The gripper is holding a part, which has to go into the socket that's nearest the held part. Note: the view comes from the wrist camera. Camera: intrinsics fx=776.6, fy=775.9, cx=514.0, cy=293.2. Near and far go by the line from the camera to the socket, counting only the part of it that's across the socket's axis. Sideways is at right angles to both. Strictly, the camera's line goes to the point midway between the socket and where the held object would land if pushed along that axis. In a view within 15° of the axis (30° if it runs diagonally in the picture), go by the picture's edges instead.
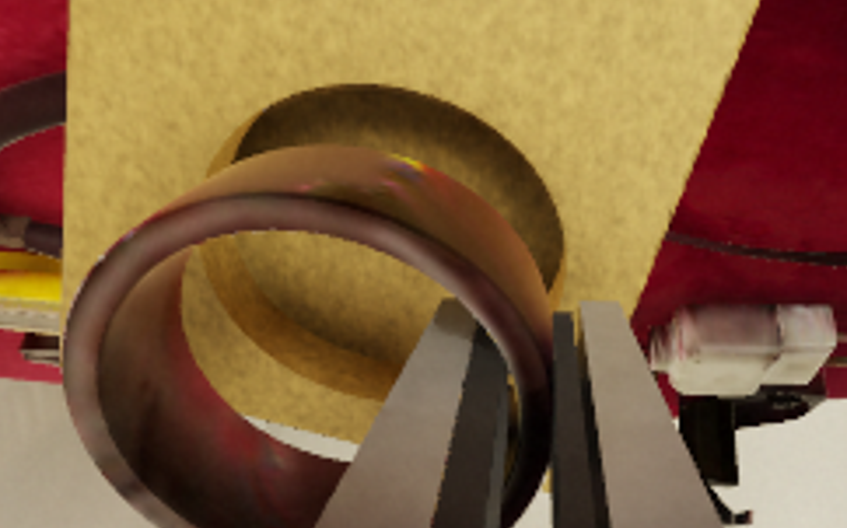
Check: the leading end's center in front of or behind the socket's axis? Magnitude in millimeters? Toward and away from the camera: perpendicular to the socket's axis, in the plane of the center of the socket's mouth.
Behind, 2.6 mm
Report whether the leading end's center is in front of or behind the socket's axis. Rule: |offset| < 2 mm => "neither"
Behind
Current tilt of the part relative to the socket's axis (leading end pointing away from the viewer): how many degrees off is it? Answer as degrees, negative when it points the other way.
3
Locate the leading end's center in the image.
(351, 330)
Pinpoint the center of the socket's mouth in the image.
(381, 257)
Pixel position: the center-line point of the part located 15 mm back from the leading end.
(314, 401)
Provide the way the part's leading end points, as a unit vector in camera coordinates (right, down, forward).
[0.03, -0.40, 0.92]
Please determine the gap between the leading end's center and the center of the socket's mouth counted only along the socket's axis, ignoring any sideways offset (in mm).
14.3 mm
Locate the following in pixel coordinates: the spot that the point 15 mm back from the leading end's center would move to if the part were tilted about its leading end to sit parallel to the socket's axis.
(314, 408)
